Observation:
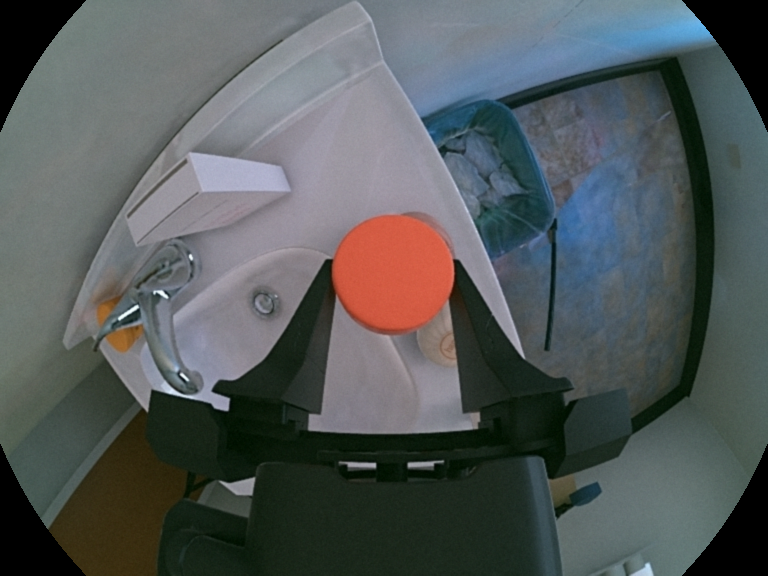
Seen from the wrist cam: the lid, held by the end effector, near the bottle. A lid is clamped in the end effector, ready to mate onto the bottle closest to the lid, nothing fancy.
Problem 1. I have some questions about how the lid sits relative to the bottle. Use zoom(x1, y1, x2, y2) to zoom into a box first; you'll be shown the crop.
zoom(300, 170, 490, 360)
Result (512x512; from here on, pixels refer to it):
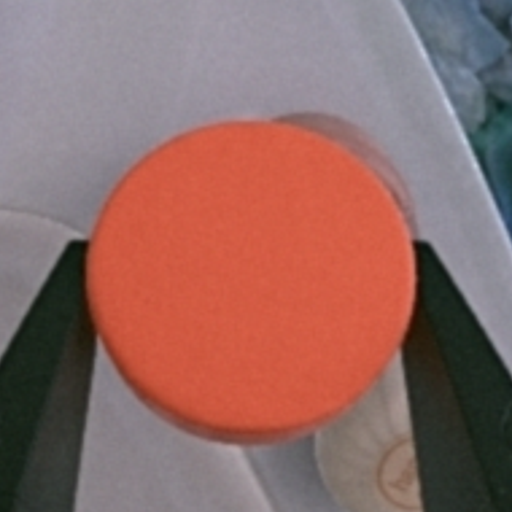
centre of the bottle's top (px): (312, 258)
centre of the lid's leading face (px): (249, 295)
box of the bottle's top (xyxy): [202, 150, 421, 359]
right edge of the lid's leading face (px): (397, 305)
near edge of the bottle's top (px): (318, 149)
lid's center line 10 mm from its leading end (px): (250, 278)
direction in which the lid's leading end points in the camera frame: [0.00, 0.27, 0.96]
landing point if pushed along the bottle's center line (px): (256, 250)
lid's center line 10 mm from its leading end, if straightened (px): (245, 315)
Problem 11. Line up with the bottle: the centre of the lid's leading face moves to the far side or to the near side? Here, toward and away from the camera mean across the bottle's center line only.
far side
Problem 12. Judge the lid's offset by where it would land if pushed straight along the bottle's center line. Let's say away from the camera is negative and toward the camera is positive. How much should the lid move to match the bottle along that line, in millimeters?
-1.2 mm
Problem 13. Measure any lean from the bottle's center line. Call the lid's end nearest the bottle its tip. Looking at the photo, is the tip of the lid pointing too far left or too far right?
It's pointing too far left.
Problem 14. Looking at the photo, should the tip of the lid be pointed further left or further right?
It should be pointed further right.
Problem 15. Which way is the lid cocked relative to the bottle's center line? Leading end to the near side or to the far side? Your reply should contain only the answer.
far side
